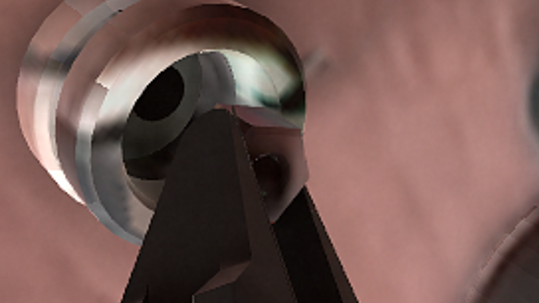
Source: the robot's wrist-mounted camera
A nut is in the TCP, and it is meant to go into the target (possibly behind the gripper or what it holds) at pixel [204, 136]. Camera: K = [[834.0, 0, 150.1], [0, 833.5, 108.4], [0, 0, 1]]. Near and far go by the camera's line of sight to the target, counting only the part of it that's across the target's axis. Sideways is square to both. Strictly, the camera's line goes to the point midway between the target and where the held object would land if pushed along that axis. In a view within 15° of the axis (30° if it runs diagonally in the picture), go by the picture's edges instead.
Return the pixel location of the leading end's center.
[225, 149]

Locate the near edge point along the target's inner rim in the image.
[144, 90]

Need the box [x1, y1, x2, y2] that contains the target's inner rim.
[122, 51, 278, 216]

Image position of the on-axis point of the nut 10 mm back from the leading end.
[266, 178]

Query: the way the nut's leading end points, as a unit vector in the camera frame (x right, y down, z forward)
[-0.45, -0.34, 0.83]

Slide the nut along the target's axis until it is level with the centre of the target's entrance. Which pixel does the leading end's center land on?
[214, 140]

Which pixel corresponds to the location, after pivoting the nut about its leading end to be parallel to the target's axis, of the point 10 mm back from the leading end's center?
[265, 179]

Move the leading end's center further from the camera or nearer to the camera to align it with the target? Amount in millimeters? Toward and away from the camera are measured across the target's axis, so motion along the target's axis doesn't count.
nearer, 1.9 mm

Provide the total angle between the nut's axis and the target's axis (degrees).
1.1 deg

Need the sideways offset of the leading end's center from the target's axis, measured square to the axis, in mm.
2.0 mm
